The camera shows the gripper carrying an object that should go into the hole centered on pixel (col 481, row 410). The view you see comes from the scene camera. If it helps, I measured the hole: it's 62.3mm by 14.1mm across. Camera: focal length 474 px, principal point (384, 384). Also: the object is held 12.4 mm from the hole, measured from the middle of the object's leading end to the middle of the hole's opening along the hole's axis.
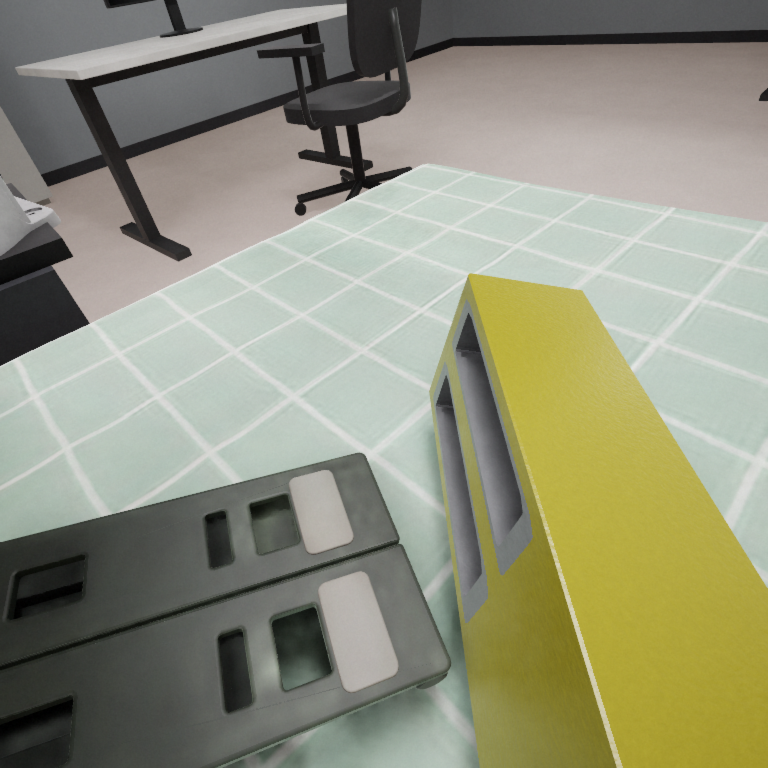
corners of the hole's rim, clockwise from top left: (469, 309), (524, 510), (497, 550), (454, 350)
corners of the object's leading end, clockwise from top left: (364, 450), (454, 667), (447, 680), (363, 470)
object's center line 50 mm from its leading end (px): (194, 616)
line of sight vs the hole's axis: 70.3°
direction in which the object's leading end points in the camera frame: [0.94, -0.20, 0.29]
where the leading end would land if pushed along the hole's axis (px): (446, 553)
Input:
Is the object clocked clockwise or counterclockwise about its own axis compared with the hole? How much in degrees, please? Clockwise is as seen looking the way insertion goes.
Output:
0.0°
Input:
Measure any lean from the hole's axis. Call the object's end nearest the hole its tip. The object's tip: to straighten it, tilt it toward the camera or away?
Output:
Toward, by 5.9°.
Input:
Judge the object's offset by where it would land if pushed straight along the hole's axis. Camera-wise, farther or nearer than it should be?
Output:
Farther
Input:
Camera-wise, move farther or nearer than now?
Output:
Nearer
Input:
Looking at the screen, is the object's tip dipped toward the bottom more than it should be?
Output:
No
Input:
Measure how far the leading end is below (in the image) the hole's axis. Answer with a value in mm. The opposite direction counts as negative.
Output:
+35.1
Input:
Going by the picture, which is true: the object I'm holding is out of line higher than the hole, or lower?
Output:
lower
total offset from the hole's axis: 40.5 mm
